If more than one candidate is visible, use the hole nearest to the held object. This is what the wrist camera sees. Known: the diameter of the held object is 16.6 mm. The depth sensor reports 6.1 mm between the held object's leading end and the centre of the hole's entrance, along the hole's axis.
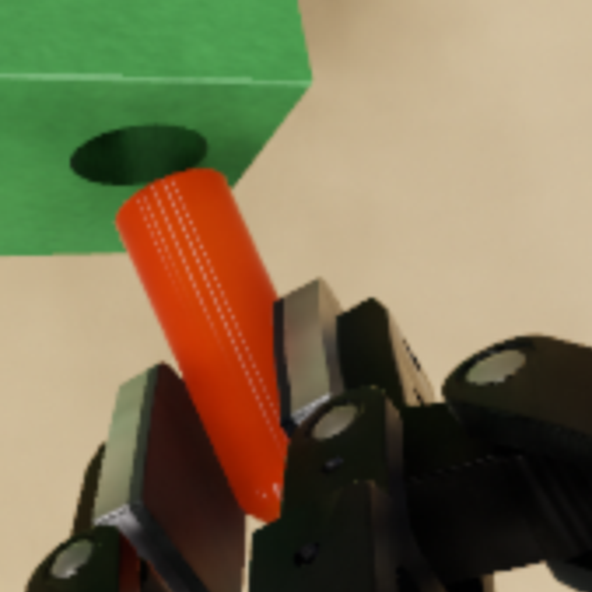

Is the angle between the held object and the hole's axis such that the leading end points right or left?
left
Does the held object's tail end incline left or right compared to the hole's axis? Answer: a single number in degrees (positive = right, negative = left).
+14
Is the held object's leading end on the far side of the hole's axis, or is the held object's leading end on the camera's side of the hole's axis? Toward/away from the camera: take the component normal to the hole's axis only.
far side
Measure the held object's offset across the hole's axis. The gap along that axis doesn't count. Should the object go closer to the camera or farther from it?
Closer
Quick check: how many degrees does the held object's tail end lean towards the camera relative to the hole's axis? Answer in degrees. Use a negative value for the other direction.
+1
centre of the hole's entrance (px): [139, 156]
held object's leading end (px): [169, 199]
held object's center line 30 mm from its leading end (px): [254, 390]
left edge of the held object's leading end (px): [113, 221]
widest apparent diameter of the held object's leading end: 120 px
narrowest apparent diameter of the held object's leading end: 47 px
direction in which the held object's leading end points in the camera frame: [-0.40, -0.86, 0.31]
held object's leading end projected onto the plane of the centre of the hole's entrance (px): [163, 160]
